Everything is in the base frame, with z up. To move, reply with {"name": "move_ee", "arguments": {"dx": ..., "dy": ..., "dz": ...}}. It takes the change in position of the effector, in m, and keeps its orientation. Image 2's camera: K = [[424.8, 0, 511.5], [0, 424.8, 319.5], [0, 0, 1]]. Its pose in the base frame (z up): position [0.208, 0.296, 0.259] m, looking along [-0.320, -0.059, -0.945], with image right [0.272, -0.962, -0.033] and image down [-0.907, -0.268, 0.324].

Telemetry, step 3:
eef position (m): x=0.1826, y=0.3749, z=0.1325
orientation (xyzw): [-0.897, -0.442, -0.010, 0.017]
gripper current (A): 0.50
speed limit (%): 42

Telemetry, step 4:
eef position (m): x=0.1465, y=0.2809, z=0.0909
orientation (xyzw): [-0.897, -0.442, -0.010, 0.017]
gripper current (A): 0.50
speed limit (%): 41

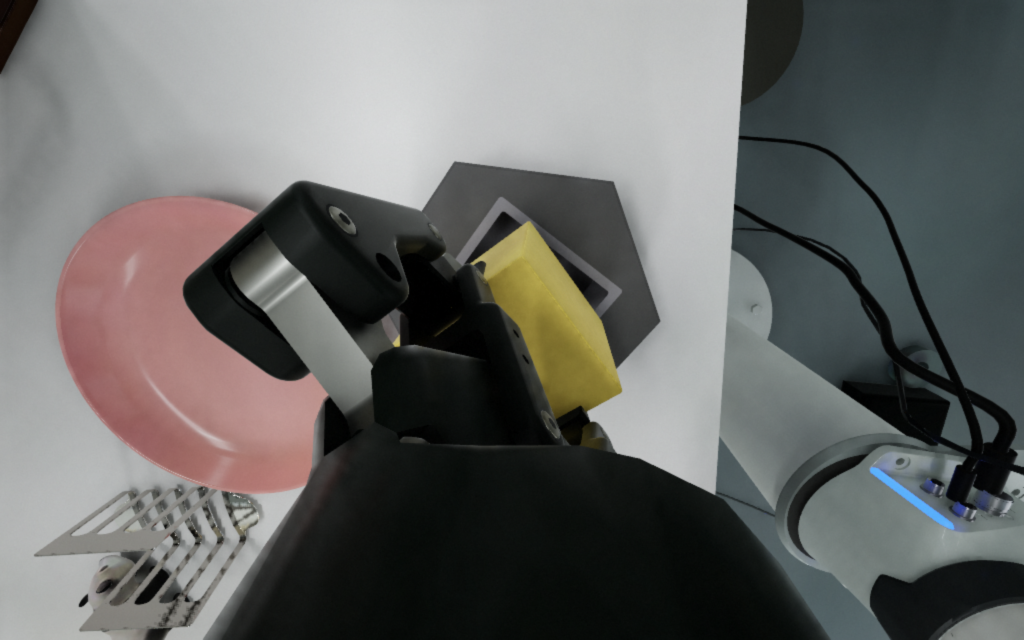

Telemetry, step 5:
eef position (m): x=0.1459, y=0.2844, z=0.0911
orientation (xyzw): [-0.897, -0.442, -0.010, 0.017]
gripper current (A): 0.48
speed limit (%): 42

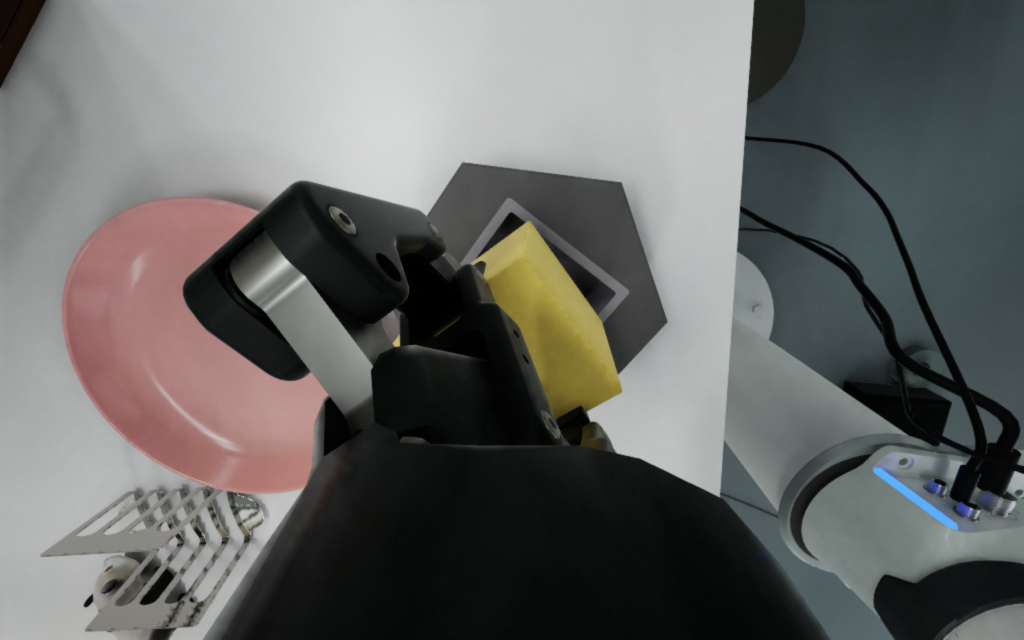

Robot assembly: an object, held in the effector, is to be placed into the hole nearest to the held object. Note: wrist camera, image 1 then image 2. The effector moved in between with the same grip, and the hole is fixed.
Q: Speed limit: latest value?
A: 42%
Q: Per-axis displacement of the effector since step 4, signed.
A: x=-0.0006, y=0.0035, z=0.0002
